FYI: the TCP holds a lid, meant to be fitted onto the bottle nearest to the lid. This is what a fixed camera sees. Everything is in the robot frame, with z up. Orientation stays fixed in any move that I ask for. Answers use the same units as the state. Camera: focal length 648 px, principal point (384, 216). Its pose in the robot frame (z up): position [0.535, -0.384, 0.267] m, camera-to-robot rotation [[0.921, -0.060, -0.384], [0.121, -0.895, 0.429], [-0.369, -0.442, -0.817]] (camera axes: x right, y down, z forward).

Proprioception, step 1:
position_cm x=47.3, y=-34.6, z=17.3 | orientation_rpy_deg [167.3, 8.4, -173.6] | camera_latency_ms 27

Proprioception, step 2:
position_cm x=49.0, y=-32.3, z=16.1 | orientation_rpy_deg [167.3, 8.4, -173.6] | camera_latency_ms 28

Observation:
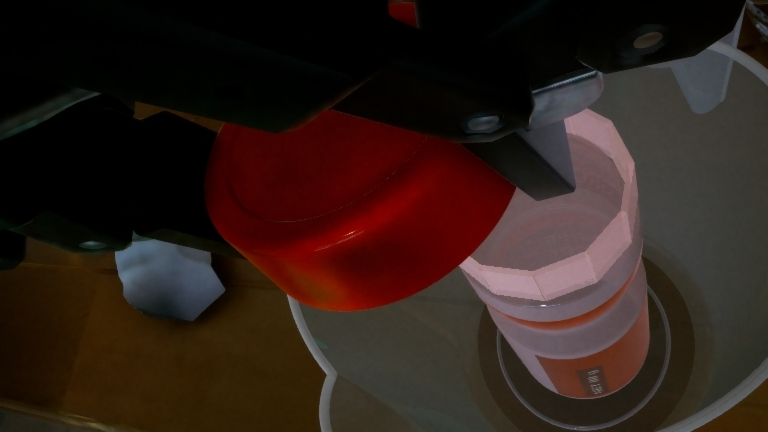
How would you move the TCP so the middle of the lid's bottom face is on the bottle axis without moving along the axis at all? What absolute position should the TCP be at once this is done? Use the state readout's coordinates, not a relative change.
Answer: x=50.9, y=-30.4, z=16.1

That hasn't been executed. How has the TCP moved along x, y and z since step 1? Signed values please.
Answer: x=1.7, y=2.3, z=-1.2

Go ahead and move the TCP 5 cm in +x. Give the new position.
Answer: x=54.0, y=-32.3, z=16.1
